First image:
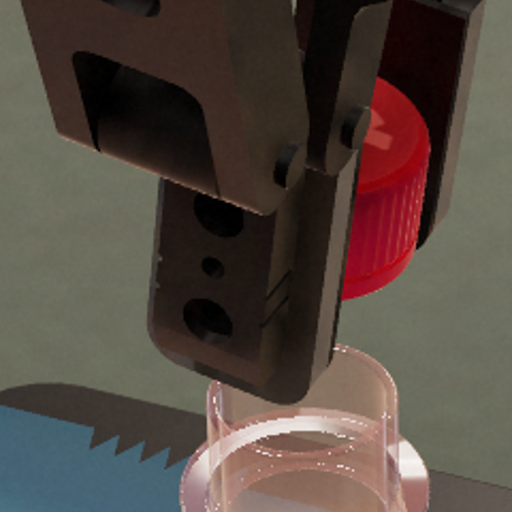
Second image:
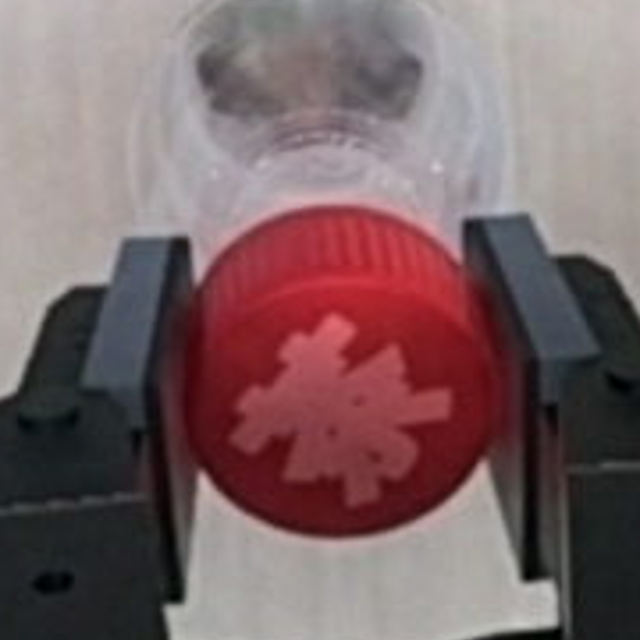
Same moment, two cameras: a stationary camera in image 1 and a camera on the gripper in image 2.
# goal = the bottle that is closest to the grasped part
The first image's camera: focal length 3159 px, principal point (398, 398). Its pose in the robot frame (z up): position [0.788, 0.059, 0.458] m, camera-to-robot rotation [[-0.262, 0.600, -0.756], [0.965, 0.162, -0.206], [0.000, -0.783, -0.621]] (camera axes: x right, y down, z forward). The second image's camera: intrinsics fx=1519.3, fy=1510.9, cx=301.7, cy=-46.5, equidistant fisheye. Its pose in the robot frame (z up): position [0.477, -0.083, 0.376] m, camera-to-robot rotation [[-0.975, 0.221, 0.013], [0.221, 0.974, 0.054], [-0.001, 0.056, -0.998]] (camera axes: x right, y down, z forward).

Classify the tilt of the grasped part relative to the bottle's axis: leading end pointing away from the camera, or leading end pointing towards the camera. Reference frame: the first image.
Away
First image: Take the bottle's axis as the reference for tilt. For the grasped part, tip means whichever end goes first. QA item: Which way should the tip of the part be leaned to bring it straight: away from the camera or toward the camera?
The tip should be leaned 3.3° toward the camera.
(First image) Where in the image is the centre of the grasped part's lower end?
(298, 227)
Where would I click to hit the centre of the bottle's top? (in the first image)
(302, 397)
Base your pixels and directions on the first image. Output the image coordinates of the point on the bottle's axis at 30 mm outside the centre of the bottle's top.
(297, 205)
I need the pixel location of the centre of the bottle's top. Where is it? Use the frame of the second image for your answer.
(329, 267)
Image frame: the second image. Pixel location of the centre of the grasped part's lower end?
(333, 338)
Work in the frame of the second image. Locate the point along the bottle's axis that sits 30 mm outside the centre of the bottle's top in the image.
(335, 347)
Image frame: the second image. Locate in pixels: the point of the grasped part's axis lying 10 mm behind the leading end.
(338, 385)
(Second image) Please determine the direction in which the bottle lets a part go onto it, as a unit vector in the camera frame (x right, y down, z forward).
[0.00, -0.06, 1.00]
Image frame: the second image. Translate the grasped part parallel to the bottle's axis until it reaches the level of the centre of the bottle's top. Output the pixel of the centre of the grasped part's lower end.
(329, 268)
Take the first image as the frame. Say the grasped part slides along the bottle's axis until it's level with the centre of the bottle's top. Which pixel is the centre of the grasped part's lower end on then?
(302, 397)
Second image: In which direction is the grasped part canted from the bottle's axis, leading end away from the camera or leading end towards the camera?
Towards
